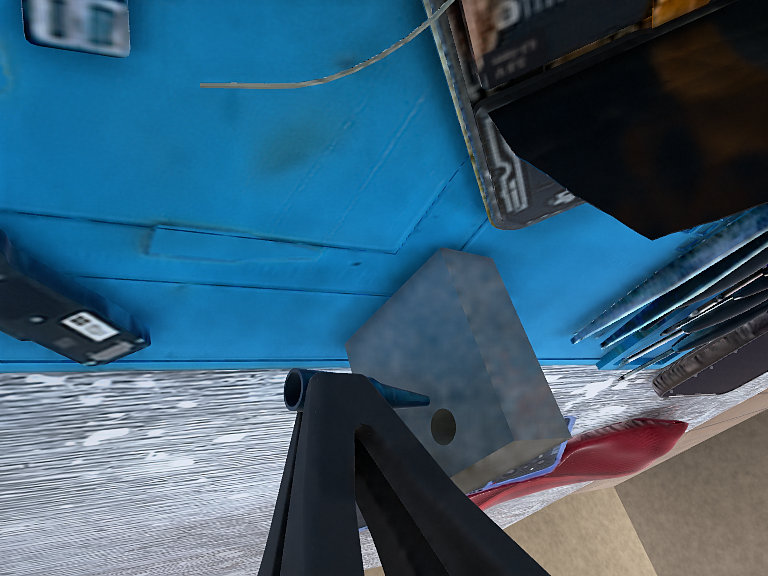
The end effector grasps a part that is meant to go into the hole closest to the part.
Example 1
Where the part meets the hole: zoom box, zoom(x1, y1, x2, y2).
zoom(370, 330, 510, 470)
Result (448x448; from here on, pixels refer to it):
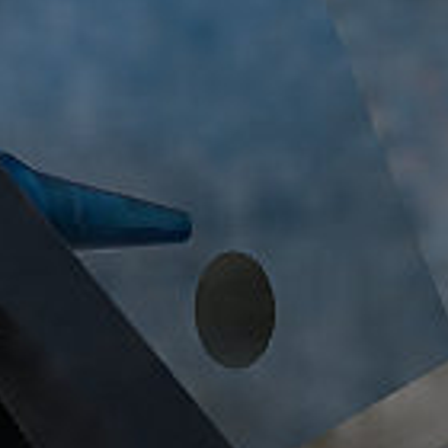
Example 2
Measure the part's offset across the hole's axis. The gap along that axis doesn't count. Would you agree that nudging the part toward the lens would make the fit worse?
No
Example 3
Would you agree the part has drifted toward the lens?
No
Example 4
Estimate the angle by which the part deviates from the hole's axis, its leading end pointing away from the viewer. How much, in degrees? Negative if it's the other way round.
-2
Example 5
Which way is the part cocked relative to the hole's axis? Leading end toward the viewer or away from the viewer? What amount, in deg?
2° toward
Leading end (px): [185, 228]
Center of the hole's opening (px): [234, 310]
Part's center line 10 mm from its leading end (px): [89, 218]
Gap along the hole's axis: 1.3 mm
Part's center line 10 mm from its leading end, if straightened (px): [91, 227]
